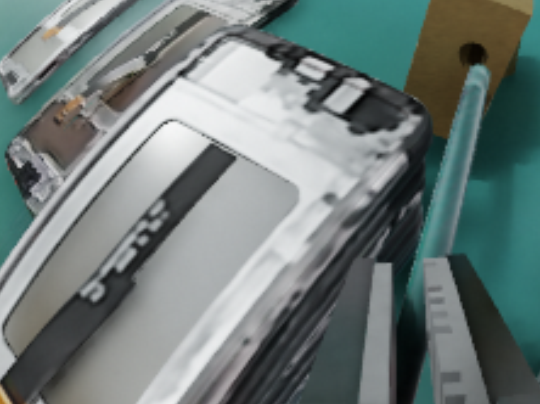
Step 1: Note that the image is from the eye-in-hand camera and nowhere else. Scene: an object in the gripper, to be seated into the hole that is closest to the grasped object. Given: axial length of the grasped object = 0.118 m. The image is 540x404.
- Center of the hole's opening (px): [473, 57]
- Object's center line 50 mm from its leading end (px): [440, 234]
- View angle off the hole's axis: 30.2°
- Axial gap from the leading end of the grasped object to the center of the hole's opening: 0.0043 m
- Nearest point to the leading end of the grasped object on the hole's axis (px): [471, 65]
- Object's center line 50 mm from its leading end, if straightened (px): [444, 218]
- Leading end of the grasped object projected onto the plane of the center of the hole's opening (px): [482, 64]
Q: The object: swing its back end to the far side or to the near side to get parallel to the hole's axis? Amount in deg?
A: Near side, 6.3°
